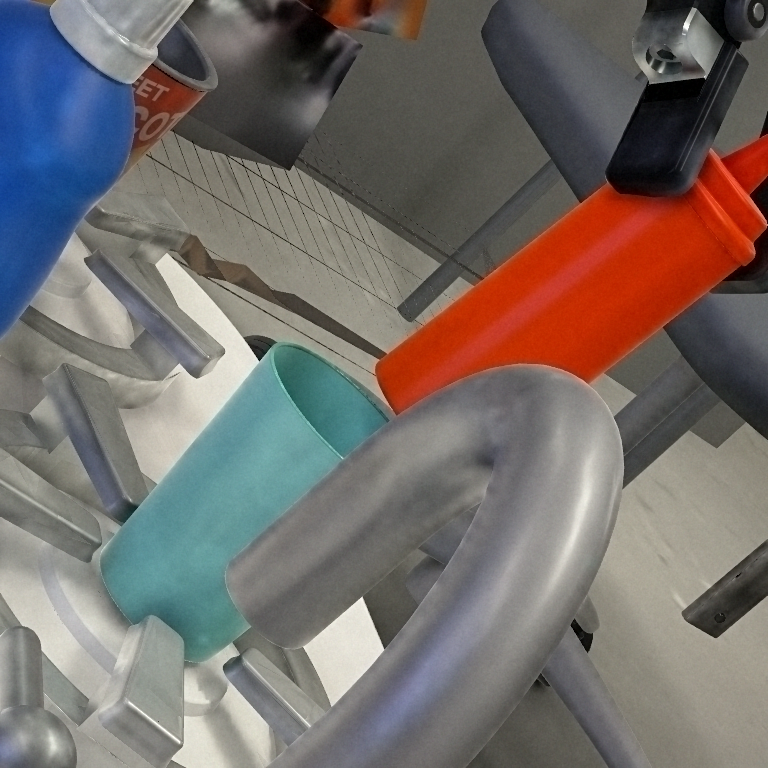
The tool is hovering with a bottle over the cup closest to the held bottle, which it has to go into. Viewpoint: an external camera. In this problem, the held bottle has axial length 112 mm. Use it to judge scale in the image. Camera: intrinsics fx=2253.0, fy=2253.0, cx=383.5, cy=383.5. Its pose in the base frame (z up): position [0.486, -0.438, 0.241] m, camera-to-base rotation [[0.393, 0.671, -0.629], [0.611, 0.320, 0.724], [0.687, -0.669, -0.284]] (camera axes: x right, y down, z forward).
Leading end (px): (419, 422)
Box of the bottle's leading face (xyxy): [372, 364, 466, 481]
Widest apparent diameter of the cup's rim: 199 px
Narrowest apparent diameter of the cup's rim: 61 px
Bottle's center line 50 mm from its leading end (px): (585, 293)
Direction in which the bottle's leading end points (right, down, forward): [-0.77, 0.60, 0.22]
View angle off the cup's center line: 72.2°
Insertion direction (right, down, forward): [-0.69, 0.67, 0.28]
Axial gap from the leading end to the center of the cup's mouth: 7.2 mm
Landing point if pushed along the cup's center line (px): (398, 442)
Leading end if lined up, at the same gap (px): (368, 398)

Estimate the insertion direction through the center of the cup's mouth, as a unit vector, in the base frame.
[0.00, 0.00, -1.00]

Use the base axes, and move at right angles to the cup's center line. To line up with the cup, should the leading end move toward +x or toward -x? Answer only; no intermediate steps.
+x

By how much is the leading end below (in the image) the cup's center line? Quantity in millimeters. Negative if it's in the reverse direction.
12.3

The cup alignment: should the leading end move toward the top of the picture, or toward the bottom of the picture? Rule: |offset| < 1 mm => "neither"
Up

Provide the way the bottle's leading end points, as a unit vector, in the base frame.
[-0.03, -0.12, -0.99]

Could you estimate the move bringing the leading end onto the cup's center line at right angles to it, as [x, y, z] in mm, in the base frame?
[0.9, -20.1, 0.0]

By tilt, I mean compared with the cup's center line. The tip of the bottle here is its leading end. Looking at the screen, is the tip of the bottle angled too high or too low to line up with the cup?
Too high

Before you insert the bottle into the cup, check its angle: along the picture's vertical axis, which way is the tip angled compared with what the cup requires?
Up

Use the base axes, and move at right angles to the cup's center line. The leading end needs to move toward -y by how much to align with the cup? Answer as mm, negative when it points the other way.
20.1

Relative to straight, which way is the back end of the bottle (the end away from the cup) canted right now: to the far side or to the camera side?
Far side

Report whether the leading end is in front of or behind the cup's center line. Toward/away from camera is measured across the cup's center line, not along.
Behind
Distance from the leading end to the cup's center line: 20.1 mm
